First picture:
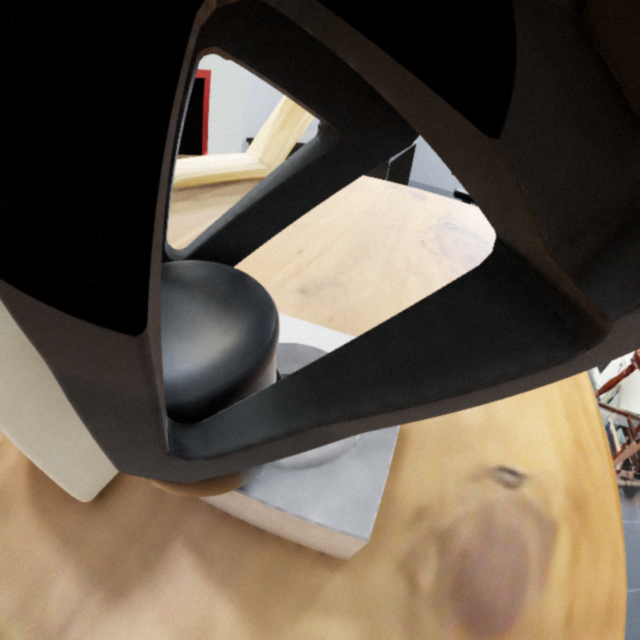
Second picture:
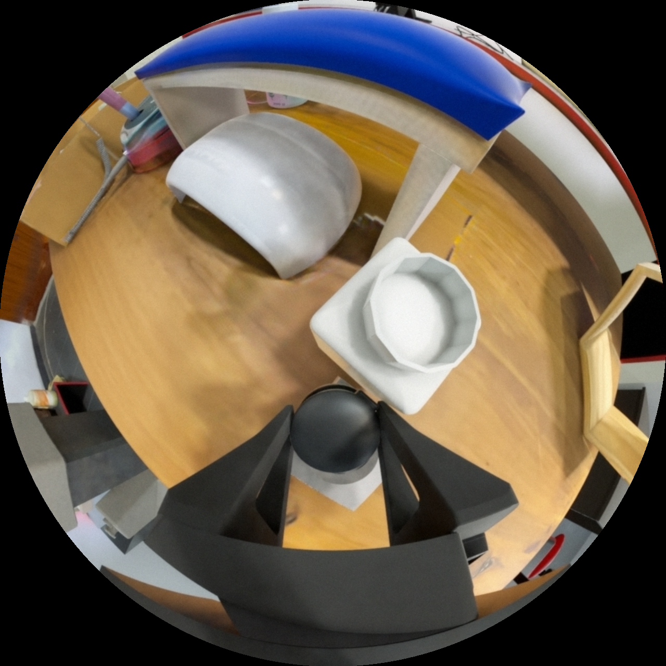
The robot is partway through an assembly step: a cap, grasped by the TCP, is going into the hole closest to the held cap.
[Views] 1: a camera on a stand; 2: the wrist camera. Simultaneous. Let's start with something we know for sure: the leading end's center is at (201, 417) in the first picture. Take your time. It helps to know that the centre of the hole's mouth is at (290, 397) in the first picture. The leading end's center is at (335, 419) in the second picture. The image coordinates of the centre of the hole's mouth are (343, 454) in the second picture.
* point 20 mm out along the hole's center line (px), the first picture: (293, 346)
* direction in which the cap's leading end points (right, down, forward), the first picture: [-0.10, 0.78, 0.62]
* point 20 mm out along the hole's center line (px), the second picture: (346, 468)
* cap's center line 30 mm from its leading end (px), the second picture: (338, 433)
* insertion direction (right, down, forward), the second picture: [-0.04, 0.13, 0.99]
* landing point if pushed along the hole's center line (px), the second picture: (335, 417)
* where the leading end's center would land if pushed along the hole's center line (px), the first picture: (203, 425)
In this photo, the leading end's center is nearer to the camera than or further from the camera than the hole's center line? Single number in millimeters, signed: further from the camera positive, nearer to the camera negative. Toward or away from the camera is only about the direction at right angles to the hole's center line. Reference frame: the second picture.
-25.7
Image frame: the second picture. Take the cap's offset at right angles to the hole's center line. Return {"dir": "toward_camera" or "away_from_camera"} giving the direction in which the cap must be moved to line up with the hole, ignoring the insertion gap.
{"dir": "away_from_camera"}
